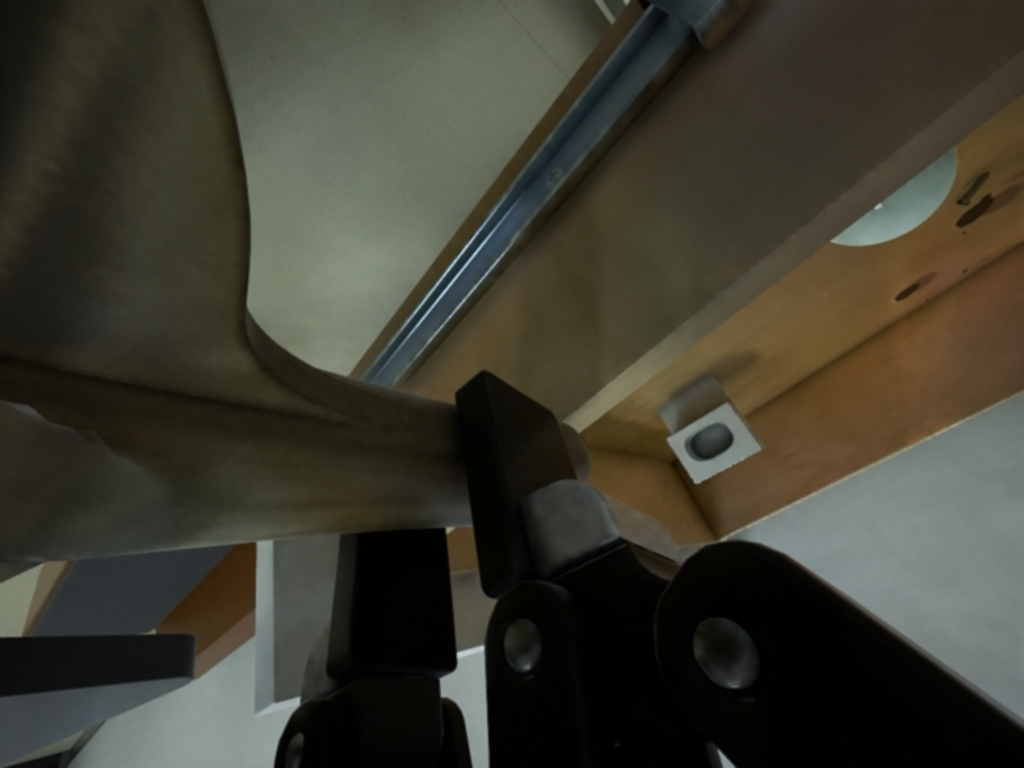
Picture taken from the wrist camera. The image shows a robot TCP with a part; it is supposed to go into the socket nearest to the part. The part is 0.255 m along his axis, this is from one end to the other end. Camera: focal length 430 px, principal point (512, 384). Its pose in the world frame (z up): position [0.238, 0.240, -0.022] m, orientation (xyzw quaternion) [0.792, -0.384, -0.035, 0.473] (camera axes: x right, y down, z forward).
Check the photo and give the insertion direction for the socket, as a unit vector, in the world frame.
[0.00, -0.97, -0.22]

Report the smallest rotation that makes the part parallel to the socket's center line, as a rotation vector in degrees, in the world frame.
[6, -1, 5]

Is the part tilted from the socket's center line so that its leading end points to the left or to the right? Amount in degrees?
Left, 1 degree

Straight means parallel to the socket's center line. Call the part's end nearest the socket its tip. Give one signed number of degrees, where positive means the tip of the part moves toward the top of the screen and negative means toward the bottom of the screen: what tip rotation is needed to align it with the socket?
8

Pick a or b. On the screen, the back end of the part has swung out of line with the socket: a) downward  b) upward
b

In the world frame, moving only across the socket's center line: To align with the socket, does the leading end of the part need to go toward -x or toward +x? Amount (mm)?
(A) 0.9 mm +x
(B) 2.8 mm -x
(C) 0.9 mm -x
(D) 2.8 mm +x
D

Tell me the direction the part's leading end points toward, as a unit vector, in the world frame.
[-0.08, -0.99, -0.12]

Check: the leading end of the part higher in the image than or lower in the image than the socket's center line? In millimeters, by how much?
Lower, 0.5 mm

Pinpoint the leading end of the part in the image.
(537, 474)

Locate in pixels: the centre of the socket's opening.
(708, 441)

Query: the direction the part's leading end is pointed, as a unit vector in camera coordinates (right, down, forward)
[0.54, 0.21, 0.81]

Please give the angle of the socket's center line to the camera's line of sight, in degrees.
10 degrees

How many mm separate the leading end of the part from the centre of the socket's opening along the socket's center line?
Unclear from nearly end-on: about 218 to 253 mm. A look from the side would help.

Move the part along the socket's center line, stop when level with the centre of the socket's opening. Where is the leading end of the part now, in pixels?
(703, 442)

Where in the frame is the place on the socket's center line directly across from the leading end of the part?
(547, 473)

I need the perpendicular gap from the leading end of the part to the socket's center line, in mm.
3.1 mm
